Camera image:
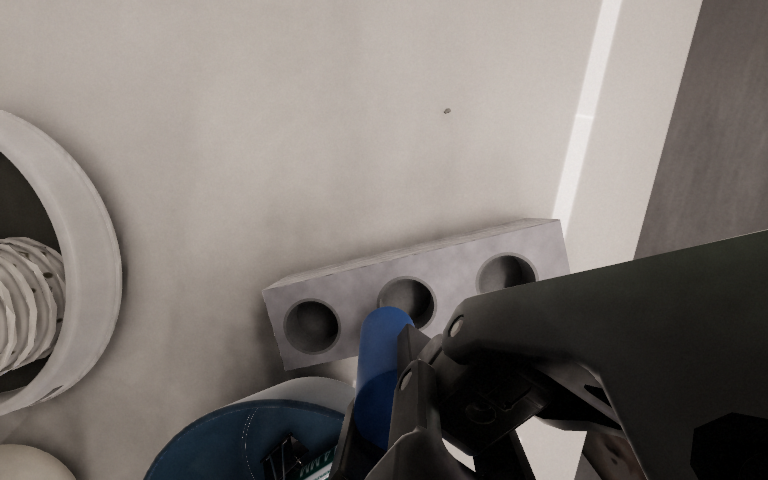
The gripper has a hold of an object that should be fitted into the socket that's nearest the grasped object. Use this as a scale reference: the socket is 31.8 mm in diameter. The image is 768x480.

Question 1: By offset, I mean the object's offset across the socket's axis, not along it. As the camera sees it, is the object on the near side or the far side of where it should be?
the far side
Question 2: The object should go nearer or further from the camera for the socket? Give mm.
Nearer, 10.8 mm.
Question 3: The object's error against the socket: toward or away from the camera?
Away
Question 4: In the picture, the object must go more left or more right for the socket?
More right
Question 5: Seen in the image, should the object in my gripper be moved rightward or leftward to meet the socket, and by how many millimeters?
Rightward, 10.5 mm
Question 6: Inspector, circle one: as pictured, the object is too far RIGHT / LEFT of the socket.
Left
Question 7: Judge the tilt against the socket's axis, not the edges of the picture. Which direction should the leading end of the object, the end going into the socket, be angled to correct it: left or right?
right
